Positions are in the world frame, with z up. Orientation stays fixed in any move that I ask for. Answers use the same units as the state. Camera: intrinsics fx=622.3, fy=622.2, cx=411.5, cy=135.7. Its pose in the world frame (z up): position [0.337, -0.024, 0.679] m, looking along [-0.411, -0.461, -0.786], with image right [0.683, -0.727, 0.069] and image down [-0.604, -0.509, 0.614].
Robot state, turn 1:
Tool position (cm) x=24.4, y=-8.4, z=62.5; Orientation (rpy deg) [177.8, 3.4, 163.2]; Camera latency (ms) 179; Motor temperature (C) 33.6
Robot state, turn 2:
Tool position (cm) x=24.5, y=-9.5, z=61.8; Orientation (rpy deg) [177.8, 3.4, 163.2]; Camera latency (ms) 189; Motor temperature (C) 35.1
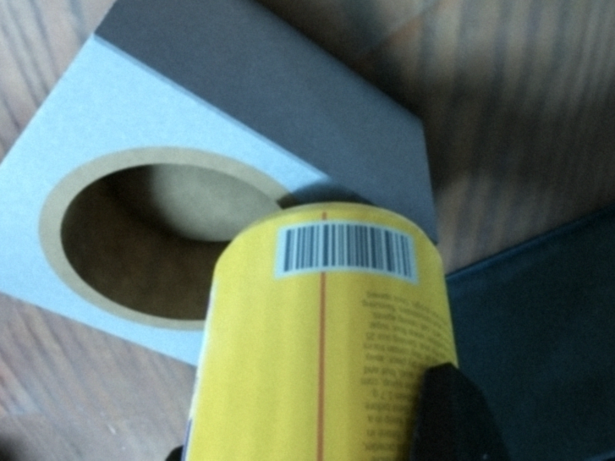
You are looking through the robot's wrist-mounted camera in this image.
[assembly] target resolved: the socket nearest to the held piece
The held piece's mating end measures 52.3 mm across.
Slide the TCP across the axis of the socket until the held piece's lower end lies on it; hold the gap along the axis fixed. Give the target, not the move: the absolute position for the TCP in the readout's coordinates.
x=22.4, y=-6.9, z=61.8
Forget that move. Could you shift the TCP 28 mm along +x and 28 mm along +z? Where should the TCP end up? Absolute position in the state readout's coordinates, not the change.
x=27.3, y=-9.5, z=64.6
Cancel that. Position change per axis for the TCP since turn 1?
x=0.1, y=-1.1, z=-0.7
